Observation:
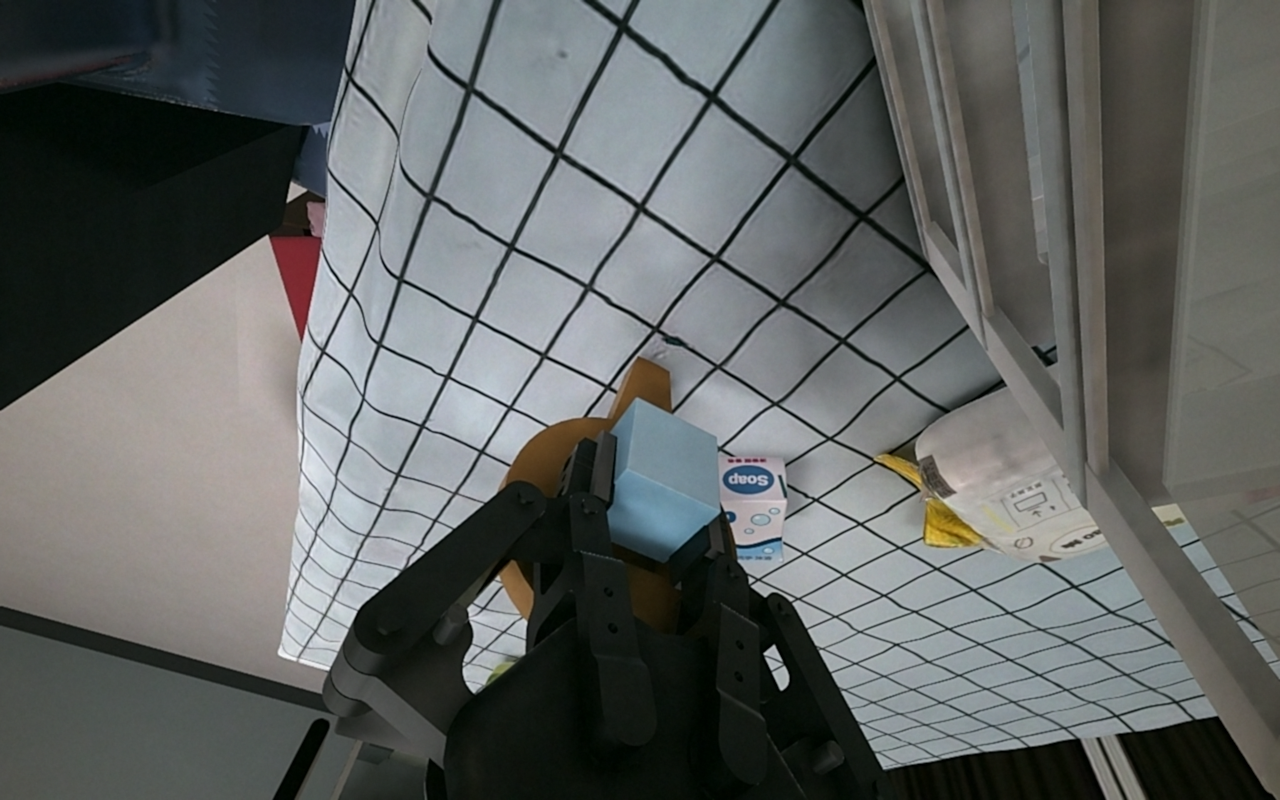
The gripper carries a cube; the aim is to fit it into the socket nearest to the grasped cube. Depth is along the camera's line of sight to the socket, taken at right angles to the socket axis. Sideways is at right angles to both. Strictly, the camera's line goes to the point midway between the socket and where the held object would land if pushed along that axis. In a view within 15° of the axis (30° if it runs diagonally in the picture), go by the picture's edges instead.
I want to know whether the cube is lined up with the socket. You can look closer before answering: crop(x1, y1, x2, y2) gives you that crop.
crop(510, 400, 730, 620)
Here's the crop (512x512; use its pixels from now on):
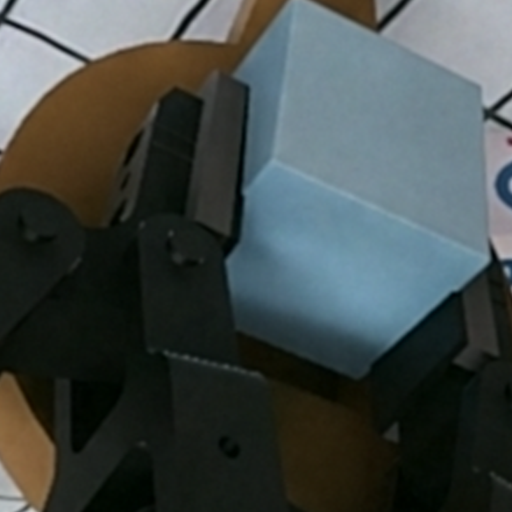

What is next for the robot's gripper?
Tilt the cube's tail end 3.3° toward the viewer, pivoting on its leading end. Shift the cube 4.3 mm to the right. Then guide it straight in.

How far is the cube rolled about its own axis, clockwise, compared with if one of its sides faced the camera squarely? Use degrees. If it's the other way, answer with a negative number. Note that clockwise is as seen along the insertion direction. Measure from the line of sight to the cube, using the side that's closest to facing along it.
-26.6
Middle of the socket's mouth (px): (282, 276)
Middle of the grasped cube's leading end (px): (271, 248)
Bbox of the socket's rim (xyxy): [159, 148, 384, 416]
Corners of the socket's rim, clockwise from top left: (202, 148), (384, 227), (369, 416), (159, 334)
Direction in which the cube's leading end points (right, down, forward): [-0.50, 0.65, 0.58]
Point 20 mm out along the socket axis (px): (341, 213)
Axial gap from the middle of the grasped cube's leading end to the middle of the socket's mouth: 3.3 mm
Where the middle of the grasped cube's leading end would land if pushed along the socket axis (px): (262, 258)
